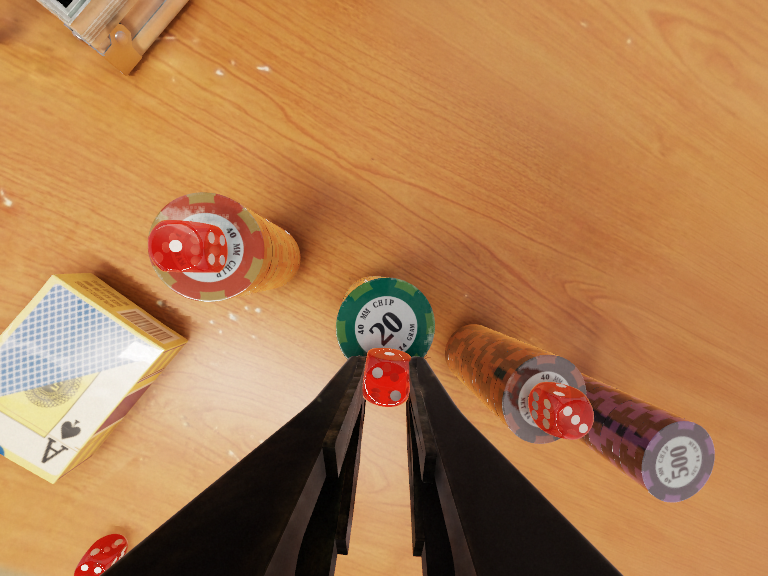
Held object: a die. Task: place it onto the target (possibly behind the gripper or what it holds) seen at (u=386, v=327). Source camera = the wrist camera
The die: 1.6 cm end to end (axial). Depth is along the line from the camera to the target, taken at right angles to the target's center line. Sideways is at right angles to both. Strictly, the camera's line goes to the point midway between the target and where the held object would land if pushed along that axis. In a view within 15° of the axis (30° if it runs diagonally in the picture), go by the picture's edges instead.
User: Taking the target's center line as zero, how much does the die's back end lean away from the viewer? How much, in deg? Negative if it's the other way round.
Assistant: -4
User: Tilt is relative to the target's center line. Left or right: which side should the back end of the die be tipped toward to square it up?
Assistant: Right
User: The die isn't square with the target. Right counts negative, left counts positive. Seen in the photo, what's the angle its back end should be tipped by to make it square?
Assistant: -6°
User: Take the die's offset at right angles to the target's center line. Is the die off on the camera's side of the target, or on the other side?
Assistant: the other side
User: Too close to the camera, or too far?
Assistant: Too far.
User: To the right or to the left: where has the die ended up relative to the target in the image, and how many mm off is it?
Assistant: To the left, 6.2 mm
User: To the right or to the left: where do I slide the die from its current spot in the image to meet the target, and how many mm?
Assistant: To the right, 6.2 mm
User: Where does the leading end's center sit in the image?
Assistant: (386, 367)
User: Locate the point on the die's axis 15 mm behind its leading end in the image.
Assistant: (386, 383)
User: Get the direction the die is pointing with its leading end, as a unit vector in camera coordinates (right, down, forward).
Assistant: [0.02, -0.04, 1.00]
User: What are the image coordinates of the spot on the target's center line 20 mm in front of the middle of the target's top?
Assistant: (394, 340)
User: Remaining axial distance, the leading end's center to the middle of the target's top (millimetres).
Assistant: Hard to tell from nearly end-on: probably 0 to 7 mm. A side view would settle it.
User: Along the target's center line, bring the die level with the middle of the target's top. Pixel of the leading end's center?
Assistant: (386, 365)
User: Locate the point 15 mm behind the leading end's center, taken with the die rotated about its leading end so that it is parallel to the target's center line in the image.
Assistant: (392, 383)
